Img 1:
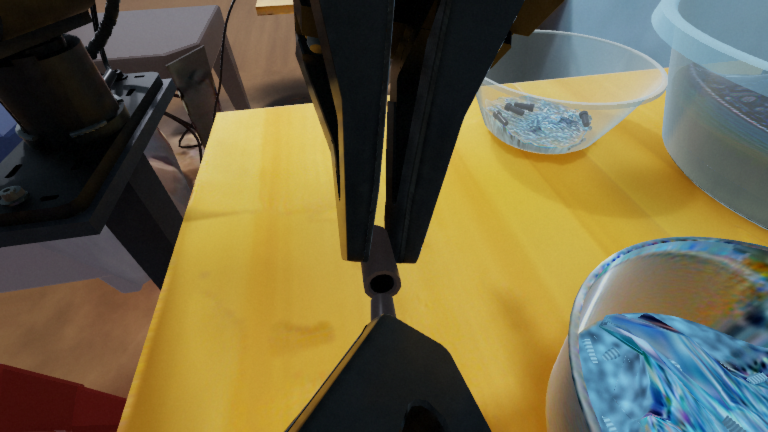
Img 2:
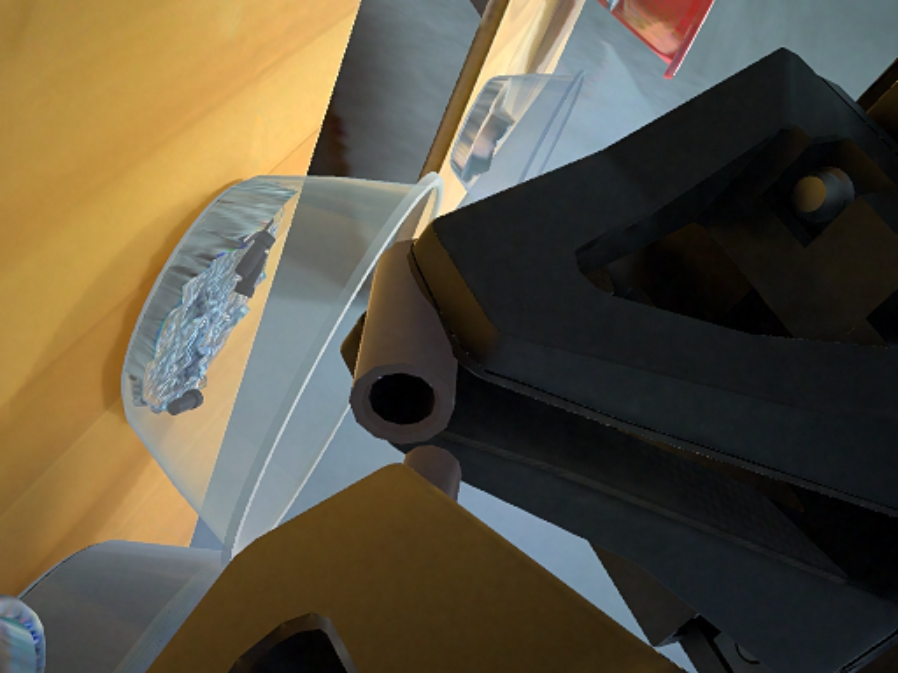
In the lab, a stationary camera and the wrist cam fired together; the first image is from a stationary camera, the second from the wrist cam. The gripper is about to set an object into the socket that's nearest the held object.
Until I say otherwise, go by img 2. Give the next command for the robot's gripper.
Tilt the object's tail end 7° right and 4° away from the camera, pivoting on its leading end. Shift the object 3.0 mm left. Then guide it straight in.
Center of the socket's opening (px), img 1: (382, 285)
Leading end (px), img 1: (381, 300)
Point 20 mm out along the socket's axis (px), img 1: (394, 362)
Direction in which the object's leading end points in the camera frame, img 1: [-0.08, -0.61, 0.79]
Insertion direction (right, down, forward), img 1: [-0.11, -0.50, 0.86]
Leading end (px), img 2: (431, 470)
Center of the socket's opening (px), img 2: (401, 404)
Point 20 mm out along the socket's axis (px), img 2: (375, 590)
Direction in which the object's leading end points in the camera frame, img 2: [0.16, -0.48, 0.86]
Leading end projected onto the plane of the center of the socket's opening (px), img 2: (437, 407)
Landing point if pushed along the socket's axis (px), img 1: (378, 276)
